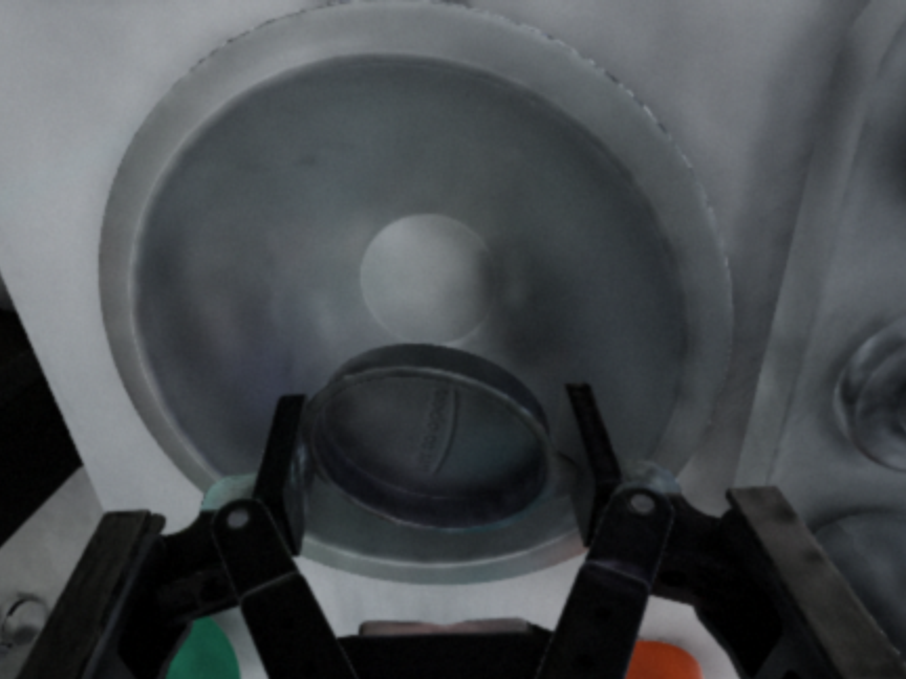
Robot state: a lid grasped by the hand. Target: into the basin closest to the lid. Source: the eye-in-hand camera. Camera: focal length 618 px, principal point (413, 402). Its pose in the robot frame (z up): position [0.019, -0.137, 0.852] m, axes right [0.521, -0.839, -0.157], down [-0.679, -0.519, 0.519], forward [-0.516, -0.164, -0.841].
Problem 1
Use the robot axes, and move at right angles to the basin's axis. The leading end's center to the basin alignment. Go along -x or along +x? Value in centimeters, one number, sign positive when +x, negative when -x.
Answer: 0.44
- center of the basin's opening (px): (394, 370)
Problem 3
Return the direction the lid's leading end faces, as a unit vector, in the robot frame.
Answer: [0.24, 0.11, -0.97]
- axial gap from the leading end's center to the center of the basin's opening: 0.90 cm
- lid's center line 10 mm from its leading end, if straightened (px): (426, 453)
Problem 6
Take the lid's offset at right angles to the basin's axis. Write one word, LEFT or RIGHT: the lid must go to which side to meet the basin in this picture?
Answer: LEFT
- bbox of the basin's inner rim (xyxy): [133, 58, 684, 563]
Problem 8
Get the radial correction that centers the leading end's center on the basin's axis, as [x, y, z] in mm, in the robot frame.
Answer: [4.4, 16.4, 0.0]
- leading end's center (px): (432, 431)
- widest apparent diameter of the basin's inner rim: 562 px
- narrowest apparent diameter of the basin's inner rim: 493 px
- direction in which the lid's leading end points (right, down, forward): [0.19, -0.72, 0.67]
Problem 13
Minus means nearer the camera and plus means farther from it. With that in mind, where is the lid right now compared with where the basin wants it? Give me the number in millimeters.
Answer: +9.1 mm
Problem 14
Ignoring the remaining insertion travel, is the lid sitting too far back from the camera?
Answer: Yes.
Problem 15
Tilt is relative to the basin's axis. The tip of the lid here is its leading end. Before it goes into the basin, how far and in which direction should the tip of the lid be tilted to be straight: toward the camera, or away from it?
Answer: 15° away from the camera
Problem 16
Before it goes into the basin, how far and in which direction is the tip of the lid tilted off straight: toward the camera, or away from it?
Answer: 15° toward the camera
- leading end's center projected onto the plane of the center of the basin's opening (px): (436, 412)
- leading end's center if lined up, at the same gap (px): (387, 386)
